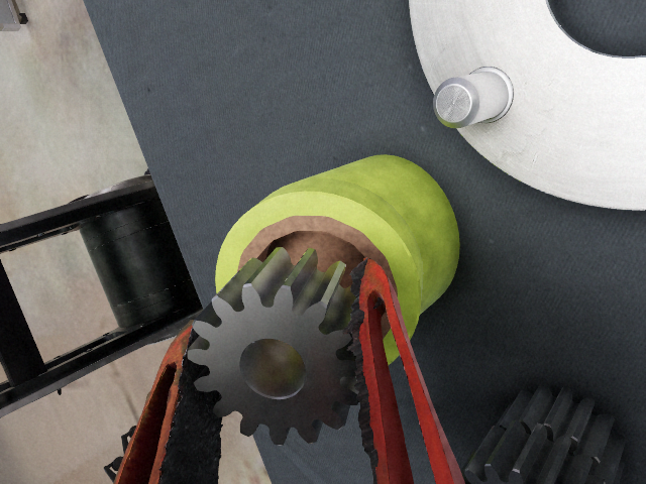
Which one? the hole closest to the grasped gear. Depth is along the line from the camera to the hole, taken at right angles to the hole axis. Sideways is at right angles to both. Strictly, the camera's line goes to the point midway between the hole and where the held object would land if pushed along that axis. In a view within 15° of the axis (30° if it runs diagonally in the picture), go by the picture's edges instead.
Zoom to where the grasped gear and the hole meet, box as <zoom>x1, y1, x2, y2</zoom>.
<zoom>190, 120, 460, 390</zoom>
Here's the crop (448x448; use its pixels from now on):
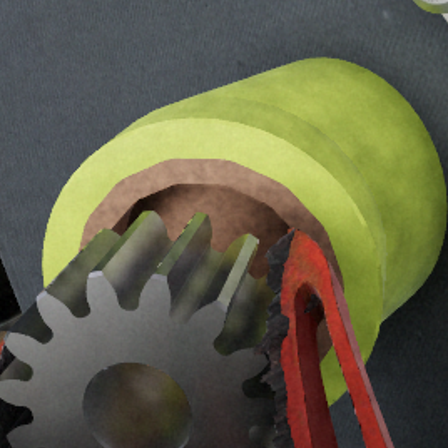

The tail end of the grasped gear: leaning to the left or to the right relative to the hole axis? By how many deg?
0°

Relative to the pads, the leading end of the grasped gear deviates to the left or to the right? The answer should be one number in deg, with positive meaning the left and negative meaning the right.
0

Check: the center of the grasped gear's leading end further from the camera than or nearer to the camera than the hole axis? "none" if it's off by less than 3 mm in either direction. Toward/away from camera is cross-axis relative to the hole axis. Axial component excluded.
Nearer
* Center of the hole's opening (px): [205, 289]
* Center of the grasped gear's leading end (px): [182, 330]
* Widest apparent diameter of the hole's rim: 224 px
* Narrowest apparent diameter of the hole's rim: 198 px
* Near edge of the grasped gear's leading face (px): [239, 226]
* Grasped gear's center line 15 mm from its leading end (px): [157, 376]
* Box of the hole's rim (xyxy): [98, 183, 315, 387]
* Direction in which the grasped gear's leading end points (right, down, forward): [0.20, -0.32, 0.93]
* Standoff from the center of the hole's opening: 26.1 mm
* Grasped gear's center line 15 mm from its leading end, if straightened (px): [156, 376]
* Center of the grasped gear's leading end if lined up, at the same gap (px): [169, 354]
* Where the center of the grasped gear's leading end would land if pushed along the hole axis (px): [216, 268]
